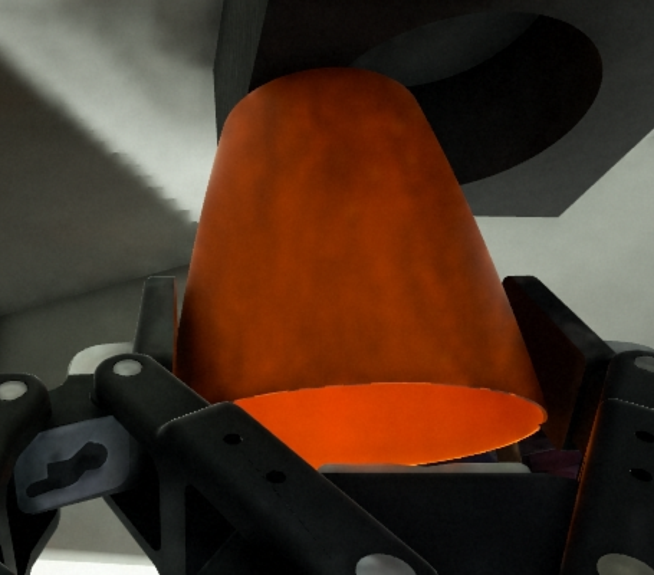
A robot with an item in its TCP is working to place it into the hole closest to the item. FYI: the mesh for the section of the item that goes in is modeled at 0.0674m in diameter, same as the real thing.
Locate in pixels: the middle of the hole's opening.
(447, 117)
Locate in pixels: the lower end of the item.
(319, 132)
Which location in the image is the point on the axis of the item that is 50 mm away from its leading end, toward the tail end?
(336, 310)
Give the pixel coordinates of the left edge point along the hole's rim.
(308, 147)
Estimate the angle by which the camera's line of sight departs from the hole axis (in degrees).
56°
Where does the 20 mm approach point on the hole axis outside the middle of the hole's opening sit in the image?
(461, 183)
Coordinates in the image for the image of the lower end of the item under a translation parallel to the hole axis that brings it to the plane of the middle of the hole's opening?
(318, 124)
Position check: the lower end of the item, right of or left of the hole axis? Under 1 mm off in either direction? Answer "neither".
Left
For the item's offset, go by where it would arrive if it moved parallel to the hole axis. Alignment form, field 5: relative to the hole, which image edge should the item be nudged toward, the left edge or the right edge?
Right edge
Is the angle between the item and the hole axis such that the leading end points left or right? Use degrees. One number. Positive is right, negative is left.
1
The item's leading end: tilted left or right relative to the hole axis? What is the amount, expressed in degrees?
Right, 1°
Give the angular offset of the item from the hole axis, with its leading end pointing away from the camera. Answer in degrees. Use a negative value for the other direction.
1
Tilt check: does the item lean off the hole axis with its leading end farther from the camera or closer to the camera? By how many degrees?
Farther, 1°
